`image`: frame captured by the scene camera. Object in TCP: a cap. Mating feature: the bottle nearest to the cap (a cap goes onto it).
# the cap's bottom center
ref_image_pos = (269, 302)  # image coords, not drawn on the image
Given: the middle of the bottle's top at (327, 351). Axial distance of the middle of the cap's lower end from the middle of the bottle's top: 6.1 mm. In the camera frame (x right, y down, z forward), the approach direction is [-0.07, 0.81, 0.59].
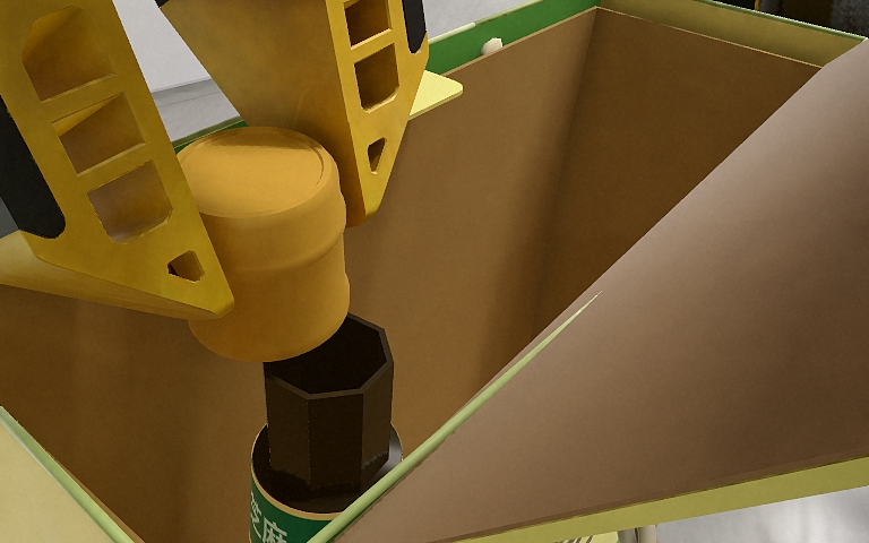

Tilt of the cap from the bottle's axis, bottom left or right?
right

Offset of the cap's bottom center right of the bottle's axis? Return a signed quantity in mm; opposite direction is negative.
-12

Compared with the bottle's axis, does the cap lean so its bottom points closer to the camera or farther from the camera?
farther

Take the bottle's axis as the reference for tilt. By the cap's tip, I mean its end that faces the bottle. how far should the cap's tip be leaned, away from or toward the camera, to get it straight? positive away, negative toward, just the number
-5°

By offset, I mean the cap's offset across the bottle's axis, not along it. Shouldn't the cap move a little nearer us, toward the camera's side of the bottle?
Yes

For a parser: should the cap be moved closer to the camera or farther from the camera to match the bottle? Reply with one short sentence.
It should be moved closer to the camera.

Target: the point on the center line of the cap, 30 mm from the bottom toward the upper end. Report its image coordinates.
(252, 186)

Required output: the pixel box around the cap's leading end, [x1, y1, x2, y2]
[187, 251, 349, 362]

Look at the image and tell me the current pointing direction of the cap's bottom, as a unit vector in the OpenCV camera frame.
[-0.03, 0.75, 0.66]

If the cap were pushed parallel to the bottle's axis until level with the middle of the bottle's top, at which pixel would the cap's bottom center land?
(270, 324)

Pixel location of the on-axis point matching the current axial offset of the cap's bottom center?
(326, 329)

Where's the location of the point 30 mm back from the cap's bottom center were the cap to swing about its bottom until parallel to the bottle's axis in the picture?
(261, 178)

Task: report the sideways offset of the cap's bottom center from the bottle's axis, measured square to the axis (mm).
15 mm
